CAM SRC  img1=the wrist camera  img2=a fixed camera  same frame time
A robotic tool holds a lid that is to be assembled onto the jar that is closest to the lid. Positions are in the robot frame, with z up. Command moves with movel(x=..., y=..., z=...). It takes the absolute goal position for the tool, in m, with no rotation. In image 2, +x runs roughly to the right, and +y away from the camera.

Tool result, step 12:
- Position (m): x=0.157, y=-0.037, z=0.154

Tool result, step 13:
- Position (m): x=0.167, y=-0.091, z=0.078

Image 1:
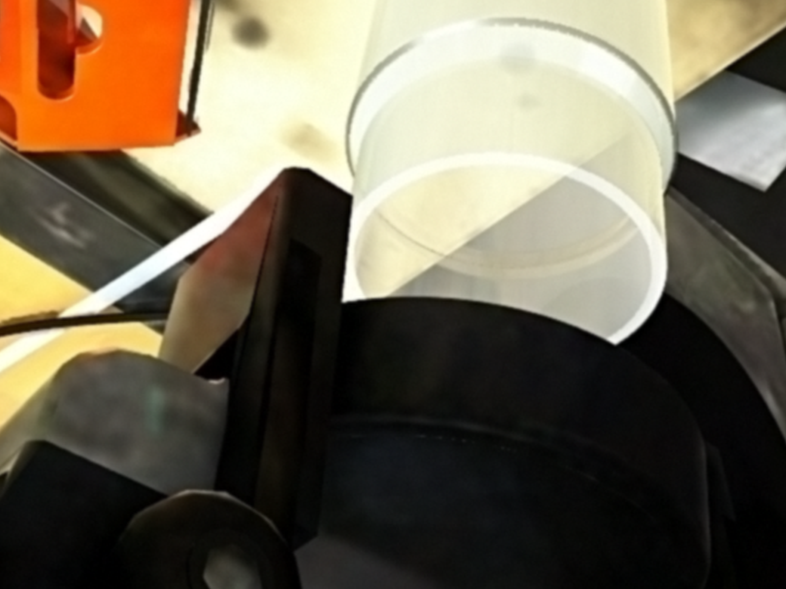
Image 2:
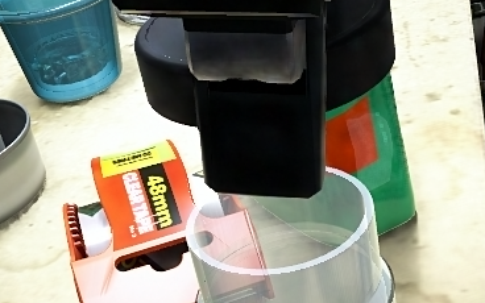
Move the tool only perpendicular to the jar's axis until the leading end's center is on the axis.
movel(x=0.163, y=-0.098, z=0.078)
